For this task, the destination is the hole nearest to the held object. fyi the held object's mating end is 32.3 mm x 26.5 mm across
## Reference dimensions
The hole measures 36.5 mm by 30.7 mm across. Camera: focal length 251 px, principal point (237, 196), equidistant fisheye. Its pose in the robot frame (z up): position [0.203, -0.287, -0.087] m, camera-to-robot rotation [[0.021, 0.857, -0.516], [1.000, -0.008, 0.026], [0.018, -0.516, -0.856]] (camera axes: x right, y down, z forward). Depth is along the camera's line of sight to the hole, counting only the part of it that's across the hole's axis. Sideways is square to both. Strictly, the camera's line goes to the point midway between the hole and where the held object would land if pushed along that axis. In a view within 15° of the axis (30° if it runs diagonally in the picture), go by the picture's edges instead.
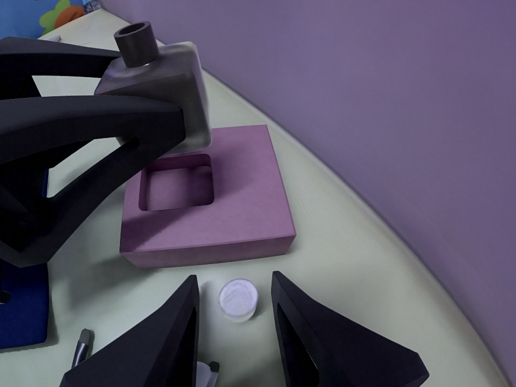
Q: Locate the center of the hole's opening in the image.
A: (175, 180)
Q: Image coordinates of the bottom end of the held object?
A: (171, 131)
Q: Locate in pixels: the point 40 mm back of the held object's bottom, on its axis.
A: (139, 38)
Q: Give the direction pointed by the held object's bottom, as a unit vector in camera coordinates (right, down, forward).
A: [0.06, 0.50, 0.86]
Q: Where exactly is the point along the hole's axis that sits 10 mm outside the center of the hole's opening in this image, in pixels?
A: (171, 168)
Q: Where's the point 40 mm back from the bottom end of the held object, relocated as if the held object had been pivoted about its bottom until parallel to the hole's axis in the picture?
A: (149, 35)
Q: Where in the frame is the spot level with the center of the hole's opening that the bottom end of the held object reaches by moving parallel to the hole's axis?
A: (183, 178)
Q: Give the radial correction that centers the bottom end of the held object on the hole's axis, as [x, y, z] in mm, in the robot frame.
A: [1.1, -4.0, 0.0]
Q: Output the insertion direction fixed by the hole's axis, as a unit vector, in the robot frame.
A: [0.00, 0.00, -1.00]
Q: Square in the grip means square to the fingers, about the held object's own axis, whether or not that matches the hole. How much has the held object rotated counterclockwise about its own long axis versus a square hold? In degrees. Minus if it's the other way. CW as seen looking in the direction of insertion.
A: -12
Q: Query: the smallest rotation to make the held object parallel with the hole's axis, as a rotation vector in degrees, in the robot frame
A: [-4, -1, 0]
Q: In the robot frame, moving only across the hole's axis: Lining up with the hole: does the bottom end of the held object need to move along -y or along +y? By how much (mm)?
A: -y, 4.0 mm
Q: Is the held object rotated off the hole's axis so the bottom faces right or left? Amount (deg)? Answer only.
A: Right, 4°
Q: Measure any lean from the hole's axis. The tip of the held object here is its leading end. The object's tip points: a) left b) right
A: b
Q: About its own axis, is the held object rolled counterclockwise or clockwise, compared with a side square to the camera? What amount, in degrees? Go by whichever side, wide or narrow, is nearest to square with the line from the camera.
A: Clockwise, 17°
